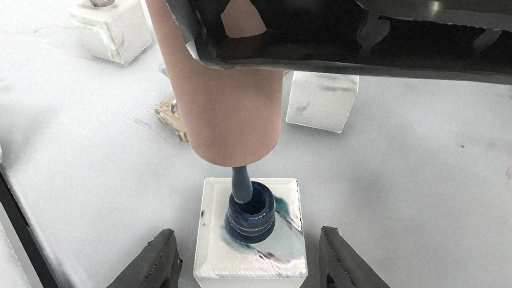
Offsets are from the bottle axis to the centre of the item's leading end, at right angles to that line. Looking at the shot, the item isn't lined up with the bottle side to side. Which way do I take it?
Right
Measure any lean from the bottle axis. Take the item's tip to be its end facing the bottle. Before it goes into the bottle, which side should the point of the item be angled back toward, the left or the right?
It should be angled back toward the left.
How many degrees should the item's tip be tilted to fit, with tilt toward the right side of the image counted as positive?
-2°
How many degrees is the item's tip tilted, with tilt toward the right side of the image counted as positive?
2°
